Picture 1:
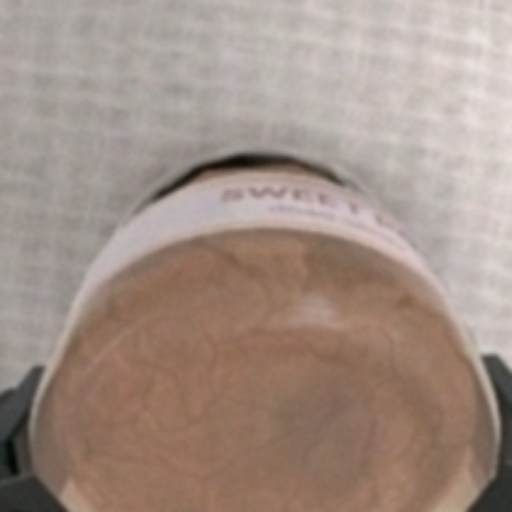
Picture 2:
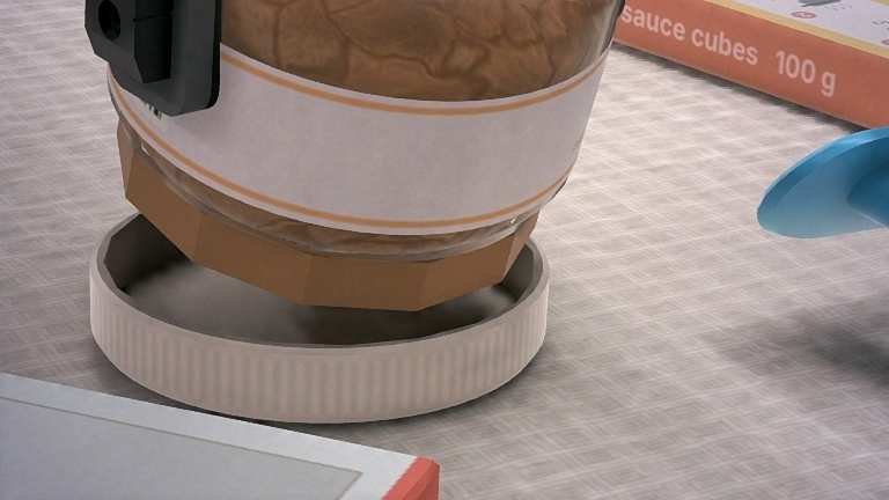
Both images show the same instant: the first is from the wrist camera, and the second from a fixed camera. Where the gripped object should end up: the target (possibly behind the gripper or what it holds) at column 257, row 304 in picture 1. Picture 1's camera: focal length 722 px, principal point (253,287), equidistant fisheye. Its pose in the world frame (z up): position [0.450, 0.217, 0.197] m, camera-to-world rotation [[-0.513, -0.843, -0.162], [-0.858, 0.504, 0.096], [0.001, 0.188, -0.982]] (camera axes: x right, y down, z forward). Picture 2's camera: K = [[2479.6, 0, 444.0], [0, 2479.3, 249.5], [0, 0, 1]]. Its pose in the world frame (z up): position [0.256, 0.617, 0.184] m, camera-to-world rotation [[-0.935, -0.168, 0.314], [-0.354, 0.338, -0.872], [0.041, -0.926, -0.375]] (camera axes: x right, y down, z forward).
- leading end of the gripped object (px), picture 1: (262,315)
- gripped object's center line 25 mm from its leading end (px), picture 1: (263,373)
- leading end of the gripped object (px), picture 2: (327,180)
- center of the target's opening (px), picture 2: (321,257)
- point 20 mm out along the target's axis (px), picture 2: (324,152)
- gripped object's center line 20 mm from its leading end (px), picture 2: (348,86)
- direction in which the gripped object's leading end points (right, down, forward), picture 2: [-0.21, 0.80, 0.56]
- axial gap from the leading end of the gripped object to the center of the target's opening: 14.4 mm
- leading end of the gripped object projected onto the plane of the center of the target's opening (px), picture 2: (325,255)
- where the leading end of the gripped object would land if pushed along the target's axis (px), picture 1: (261,302)
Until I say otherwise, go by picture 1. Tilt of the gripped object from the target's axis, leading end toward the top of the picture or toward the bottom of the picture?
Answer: up
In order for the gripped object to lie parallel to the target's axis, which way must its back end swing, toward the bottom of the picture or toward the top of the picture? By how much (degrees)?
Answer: 16° up
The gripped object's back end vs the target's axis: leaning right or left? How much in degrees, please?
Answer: 0°
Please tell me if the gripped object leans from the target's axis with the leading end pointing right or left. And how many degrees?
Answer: 0°
